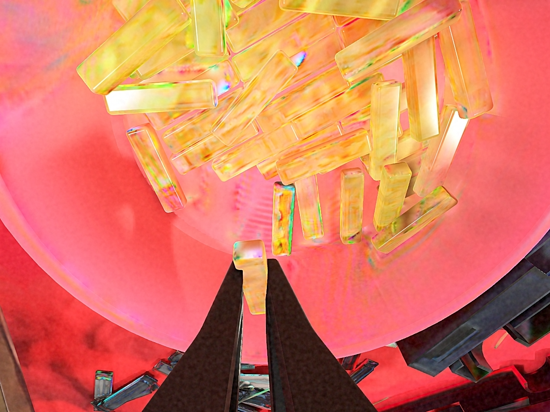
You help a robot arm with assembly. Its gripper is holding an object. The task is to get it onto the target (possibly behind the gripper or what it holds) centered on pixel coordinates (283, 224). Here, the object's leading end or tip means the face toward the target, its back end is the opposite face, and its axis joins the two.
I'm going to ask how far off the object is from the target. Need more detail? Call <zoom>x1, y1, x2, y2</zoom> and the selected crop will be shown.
<zoom>110, 90, 380, 360</zoom>
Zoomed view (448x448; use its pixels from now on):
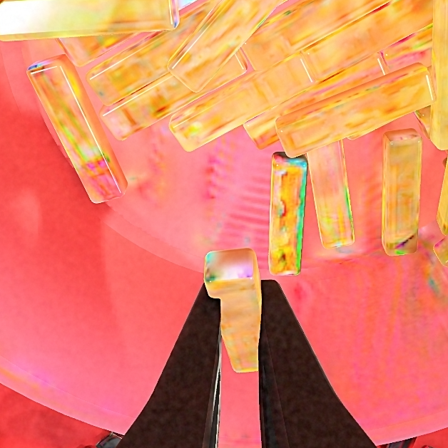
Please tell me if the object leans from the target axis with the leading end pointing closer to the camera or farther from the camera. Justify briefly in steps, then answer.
Leading end at (242, 301)
10 mm back along its center line: (243, 346)
If it were straight, that would be at (243, 336)
The difference has a component of 11.8 px farther from the camera
At about 3.92 px/mm, that's 11.8 / 3.92 = 3.0 mm
Its back end leans asin(3.0 / 10) = 17° that way, so its leading end points closer to the camera
Answer: closer
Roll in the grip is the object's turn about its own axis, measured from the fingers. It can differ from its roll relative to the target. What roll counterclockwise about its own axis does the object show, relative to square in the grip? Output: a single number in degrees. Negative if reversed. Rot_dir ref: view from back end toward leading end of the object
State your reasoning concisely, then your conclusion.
Across its leading end, its midline runs from (220, 303) to (264, 298)
Square in the fingers, that would run from (219, 301) to (264, 300)
So it's rolled about 9° counterclockwise
Answer: 9
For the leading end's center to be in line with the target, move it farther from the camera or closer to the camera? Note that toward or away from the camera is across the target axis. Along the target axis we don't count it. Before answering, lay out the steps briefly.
Leading end at (242, 301), target at (288, 223)
Gap along the axis ≈ 35.5 mm
Pushed straight on, it lands at (240, 212)
Its miss has a component of 16.1 px closer to the camera
Scale that way ≈ 3.19 px/mm
Offset = 16.1 / 3.19 = 5.0 mm
Answer: farther
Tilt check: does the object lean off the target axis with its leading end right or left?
right
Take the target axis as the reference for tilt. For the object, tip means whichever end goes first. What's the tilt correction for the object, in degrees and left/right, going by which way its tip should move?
2° left
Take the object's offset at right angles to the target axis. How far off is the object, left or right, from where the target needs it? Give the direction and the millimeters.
12.4 mm left
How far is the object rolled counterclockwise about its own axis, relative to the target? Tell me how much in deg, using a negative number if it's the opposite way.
8
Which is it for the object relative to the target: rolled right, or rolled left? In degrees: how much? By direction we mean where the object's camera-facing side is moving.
8° left
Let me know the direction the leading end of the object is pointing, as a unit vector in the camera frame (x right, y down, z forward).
[-0.06, -0.72, 0.69]
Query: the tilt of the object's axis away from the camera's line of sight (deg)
58
